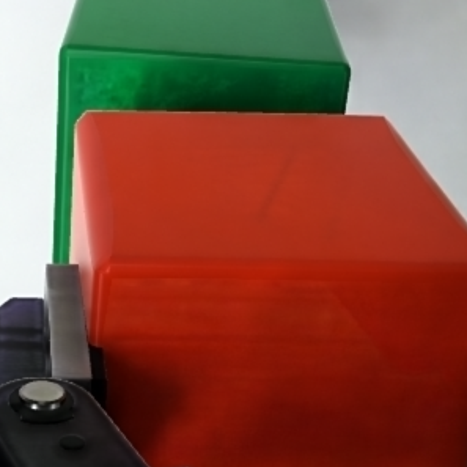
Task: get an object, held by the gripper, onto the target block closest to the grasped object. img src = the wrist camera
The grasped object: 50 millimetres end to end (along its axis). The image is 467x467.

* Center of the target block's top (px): [192, 188]
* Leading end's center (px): [220, 250]
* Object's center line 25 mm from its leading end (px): [248, 331]
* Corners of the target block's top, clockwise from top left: [59, 46], [354, 64], [316, 319], [51, 296]
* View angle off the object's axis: 30 deg
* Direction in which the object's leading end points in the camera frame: [-0.01, -0.39, 0.92]
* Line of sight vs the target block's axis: 26 deg
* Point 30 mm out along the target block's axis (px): [192, 274]
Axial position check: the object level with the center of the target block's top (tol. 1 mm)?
No
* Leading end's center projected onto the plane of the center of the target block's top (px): [218, 205]
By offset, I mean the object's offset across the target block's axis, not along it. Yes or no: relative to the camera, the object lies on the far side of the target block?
Yes
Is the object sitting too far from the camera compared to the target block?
Yes
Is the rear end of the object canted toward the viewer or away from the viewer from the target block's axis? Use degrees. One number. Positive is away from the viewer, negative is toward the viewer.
-1
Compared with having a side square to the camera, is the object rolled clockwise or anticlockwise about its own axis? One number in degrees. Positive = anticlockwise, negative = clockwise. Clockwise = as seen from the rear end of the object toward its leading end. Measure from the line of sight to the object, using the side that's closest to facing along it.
-22
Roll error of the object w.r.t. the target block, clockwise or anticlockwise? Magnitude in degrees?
0 deg
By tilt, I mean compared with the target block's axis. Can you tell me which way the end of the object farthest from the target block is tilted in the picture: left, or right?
Right
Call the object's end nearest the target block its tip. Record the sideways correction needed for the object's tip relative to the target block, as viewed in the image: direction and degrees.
Right, 8°
